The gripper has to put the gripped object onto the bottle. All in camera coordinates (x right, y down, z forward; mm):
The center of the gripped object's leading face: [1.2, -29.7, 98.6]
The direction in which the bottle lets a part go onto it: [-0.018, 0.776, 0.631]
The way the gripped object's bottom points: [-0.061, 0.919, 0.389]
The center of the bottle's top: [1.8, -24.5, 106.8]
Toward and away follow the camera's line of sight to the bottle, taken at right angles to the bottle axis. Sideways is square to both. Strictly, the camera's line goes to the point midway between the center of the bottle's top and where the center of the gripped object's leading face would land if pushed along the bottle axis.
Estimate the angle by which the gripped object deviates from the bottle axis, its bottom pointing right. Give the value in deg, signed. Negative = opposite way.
-2
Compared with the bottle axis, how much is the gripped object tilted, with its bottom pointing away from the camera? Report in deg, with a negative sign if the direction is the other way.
-16
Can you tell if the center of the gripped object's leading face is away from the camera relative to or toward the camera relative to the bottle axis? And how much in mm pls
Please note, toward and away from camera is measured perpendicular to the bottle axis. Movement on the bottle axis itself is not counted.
toward, 3.2 mm
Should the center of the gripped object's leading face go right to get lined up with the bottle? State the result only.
yes
